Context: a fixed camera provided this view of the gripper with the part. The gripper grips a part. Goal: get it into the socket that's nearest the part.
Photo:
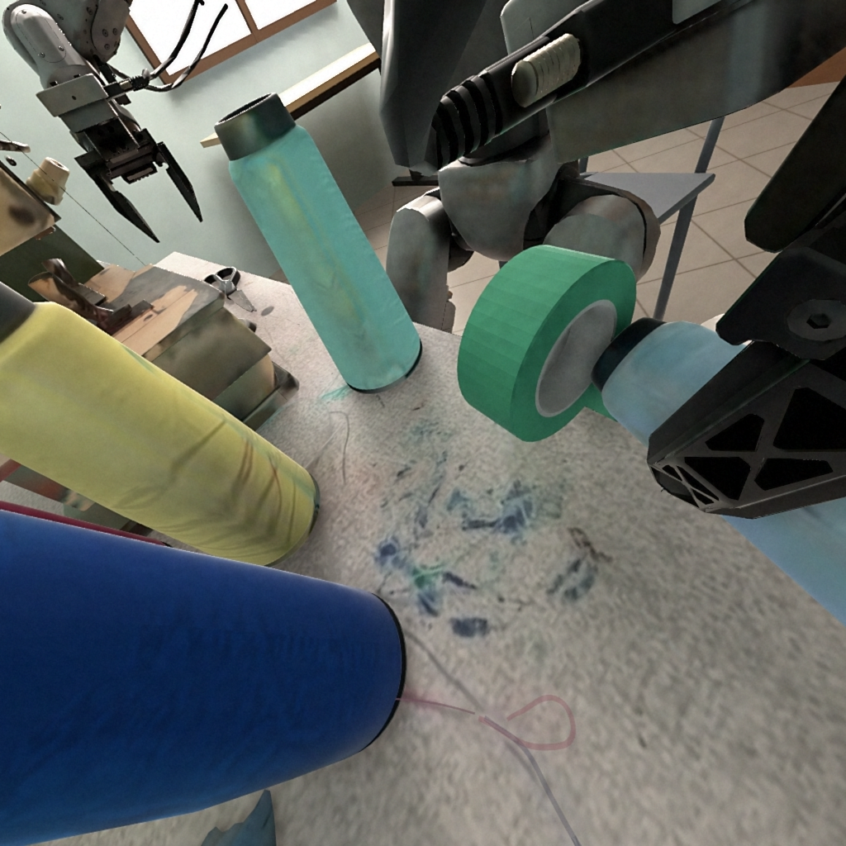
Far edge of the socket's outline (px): (597, 369)
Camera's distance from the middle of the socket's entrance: 13.1 cm
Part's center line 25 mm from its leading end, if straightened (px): (690, 378)
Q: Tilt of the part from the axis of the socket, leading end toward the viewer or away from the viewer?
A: Toward
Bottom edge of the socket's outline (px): (549, 413)
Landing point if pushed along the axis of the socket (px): (610, 347)
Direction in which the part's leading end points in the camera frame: [-0.56, -0.66, 0.49]
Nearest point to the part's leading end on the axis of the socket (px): (584, 366)
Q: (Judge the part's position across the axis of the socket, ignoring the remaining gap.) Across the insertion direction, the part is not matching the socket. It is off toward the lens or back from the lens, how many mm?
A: Back from the lens, 19 mm.
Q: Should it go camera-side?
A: Yes.
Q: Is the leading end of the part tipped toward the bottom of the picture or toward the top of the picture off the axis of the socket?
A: Up
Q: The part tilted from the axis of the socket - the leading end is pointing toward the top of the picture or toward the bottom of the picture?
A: Up
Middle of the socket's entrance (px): (577, 363)
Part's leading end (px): (617, 350)
